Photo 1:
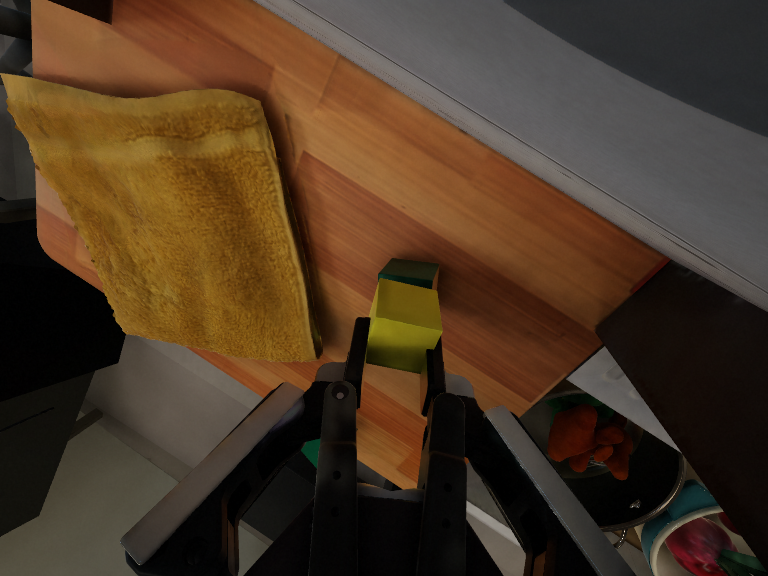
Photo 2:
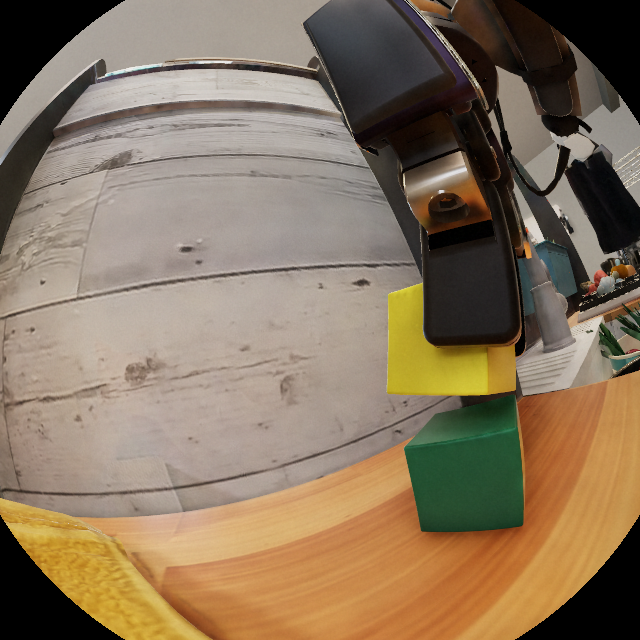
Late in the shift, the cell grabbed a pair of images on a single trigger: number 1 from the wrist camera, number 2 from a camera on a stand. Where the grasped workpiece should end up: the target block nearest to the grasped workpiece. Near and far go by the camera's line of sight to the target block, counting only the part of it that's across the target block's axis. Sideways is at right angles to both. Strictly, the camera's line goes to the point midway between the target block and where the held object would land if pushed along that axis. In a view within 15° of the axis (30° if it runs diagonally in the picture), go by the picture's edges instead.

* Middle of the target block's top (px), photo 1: [403, 302]
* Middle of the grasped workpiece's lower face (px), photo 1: [401, 306]
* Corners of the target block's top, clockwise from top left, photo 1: [377, 273], [433, 280], [427, 331], [375, 322]
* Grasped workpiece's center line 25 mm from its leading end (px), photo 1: [400, 341]
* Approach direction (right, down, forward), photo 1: [0.27, -0.37, 0.89]
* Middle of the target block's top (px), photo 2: [467, 419]
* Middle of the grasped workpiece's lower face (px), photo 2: [456, 393]
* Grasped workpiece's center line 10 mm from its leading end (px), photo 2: [456, 358]
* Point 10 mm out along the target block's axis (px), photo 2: [459, 386]
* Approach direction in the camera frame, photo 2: [0.25, 0.94, -0.22]
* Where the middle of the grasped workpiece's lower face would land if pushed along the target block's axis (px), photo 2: [462, 419]
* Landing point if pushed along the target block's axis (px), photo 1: [404, 300]

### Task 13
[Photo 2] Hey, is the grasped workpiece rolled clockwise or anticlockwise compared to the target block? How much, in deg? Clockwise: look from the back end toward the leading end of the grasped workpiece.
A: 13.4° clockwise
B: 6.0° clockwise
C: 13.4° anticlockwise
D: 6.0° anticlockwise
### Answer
A

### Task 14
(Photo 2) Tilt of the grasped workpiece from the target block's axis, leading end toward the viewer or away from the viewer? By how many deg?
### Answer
Toward, 9.9°

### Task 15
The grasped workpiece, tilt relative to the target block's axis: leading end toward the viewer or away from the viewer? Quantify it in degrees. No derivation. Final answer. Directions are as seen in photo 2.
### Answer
Toward, 9.9°

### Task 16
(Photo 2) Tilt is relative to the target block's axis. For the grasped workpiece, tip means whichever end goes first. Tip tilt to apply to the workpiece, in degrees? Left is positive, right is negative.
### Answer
-15.4°

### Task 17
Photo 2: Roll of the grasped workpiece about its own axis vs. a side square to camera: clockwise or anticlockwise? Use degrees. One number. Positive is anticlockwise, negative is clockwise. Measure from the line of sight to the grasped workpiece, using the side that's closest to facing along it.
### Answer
-25.7

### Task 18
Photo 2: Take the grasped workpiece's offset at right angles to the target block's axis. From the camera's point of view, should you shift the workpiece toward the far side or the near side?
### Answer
The near side

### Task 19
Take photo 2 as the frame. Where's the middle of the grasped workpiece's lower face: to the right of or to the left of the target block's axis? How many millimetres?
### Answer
Left, 1.4 mm

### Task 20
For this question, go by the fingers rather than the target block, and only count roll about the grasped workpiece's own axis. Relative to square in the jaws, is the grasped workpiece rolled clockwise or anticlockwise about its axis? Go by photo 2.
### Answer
Clockwise

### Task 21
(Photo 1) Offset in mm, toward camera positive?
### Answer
1.7 mm
